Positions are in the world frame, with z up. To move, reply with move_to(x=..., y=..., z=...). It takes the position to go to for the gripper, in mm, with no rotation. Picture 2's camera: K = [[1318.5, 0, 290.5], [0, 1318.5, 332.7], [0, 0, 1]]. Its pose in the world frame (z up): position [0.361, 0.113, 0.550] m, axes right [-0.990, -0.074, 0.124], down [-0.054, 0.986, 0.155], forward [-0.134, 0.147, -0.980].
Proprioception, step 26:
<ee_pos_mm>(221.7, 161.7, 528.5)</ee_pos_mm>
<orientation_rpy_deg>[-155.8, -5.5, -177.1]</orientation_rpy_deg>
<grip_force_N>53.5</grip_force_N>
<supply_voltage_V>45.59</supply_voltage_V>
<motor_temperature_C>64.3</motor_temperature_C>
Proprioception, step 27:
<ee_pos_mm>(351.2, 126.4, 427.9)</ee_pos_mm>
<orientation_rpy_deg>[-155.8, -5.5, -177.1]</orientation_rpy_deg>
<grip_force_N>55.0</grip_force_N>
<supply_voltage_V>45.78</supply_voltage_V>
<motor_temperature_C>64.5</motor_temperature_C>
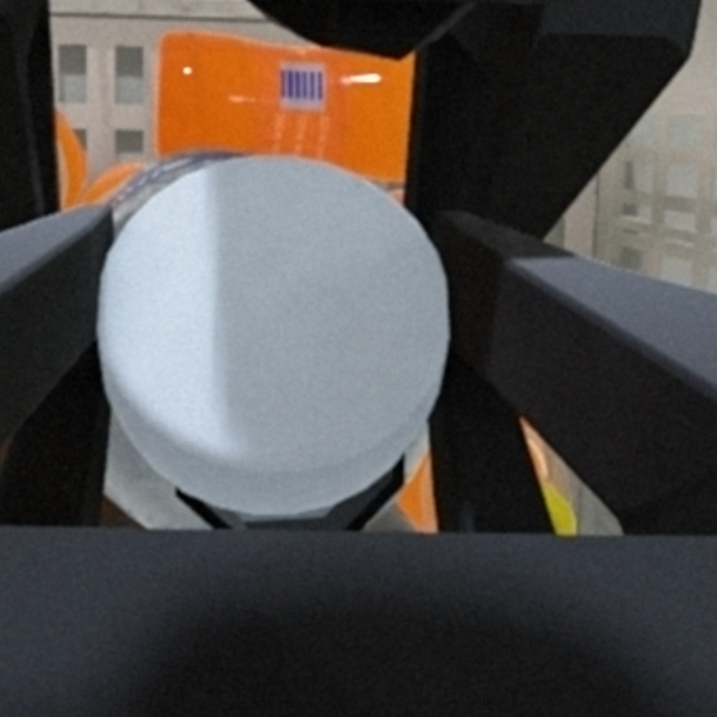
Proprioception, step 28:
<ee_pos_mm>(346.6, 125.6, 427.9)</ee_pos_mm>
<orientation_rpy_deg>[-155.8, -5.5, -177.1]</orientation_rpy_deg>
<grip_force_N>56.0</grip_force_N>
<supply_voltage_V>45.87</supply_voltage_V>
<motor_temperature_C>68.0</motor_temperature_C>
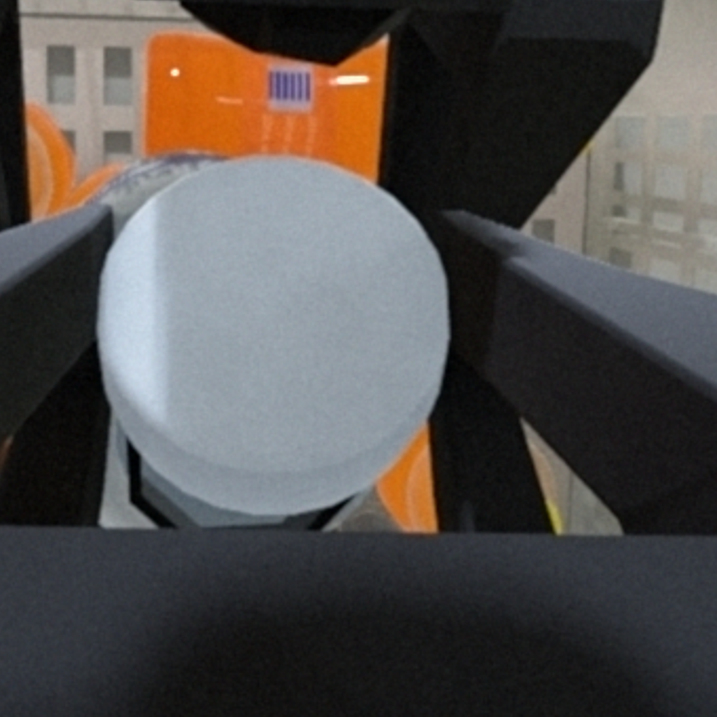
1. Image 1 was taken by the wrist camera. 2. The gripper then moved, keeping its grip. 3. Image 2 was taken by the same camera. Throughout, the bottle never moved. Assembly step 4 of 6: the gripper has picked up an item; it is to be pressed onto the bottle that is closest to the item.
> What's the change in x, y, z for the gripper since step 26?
(124.9, -36.1, -100.6)

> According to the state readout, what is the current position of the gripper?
(346.6, 125.6, 427.9)

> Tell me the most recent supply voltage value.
45.87 V
